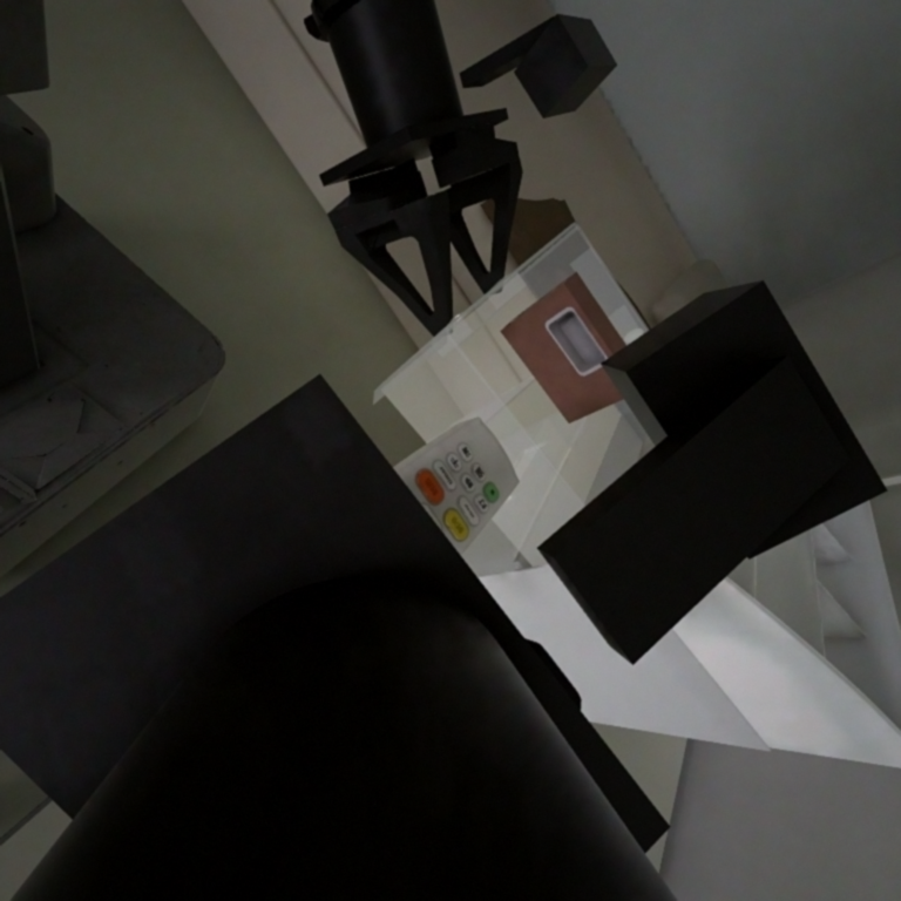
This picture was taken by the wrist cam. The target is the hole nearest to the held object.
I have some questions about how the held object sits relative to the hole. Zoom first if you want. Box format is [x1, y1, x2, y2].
[330, 280, 680, 630]
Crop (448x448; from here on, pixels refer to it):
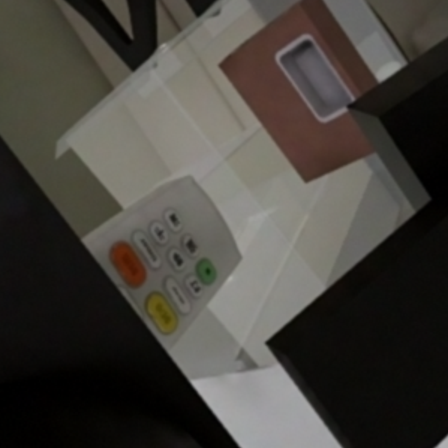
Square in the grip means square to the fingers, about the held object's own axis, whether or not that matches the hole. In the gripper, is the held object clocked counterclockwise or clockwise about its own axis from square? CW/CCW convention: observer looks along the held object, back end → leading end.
clockwise
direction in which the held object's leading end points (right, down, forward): [0.65, -0.56, 0.51]
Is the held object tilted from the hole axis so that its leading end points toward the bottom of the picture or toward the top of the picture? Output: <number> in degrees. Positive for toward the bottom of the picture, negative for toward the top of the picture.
-5
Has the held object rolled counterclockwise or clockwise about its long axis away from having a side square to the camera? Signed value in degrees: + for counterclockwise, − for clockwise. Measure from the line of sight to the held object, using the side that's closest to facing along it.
-19
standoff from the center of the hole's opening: 130.2 mm
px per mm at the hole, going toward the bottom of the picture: 1.8
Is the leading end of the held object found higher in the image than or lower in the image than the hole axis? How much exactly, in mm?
0.9 mm higher
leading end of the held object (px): (207, 216)
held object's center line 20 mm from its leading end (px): (174, 247)
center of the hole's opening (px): (315, 80)
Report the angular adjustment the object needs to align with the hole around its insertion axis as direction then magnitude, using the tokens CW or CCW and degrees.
CCW 5
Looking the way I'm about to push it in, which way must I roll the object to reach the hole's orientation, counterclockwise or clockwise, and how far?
Counterclockwise, 5°.
